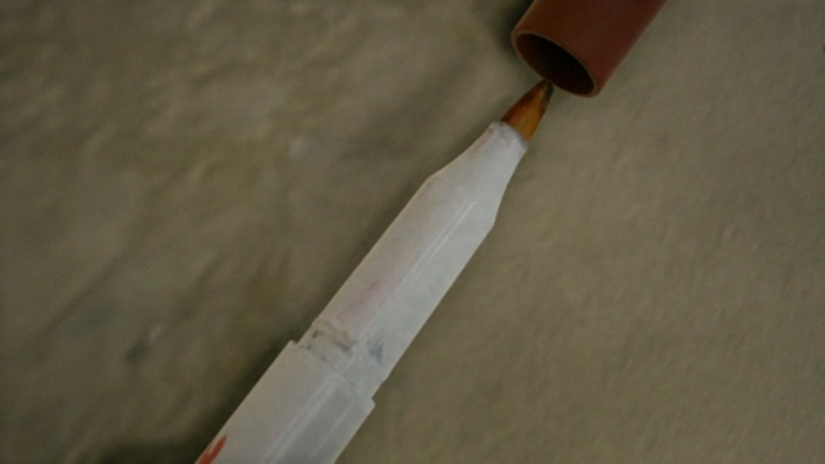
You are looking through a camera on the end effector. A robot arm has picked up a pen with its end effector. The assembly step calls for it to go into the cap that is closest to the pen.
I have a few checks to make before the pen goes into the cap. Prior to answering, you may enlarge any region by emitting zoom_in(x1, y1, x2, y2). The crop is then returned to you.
zoom_in(350, 0, 730, 380)
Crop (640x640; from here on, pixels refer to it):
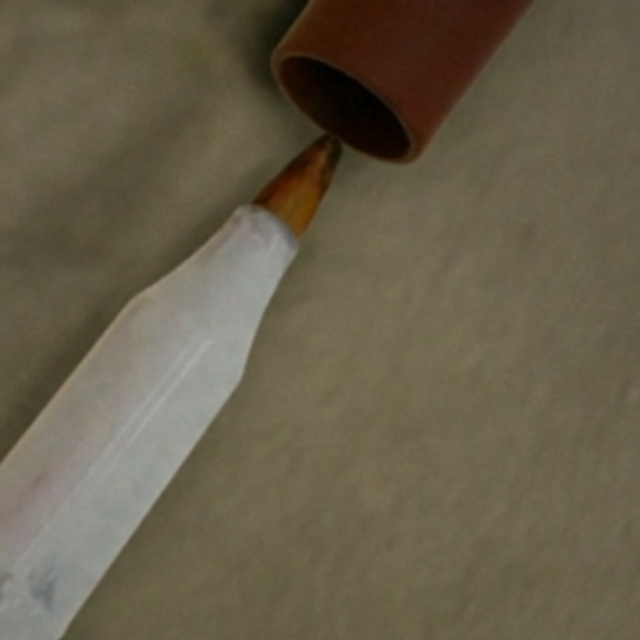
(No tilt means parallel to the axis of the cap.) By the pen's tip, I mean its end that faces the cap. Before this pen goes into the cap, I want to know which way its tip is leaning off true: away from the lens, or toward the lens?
Away from the lens
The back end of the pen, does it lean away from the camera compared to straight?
No
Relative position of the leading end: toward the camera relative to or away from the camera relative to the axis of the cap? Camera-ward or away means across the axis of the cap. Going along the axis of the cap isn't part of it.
Away
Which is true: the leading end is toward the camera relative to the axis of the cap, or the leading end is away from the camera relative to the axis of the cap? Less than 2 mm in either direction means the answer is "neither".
neither
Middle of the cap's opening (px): (344, 108)
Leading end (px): (336, 137)
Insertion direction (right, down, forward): [0.59, -0.79, 0.15]
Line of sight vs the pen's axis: 64.8 degrees
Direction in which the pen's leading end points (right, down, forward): [0.59, -0.78, 0.23]
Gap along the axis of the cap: 1.5 mm
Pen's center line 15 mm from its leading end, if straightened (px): (191, 334)
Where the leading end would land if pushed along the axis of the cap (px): (350, 118)
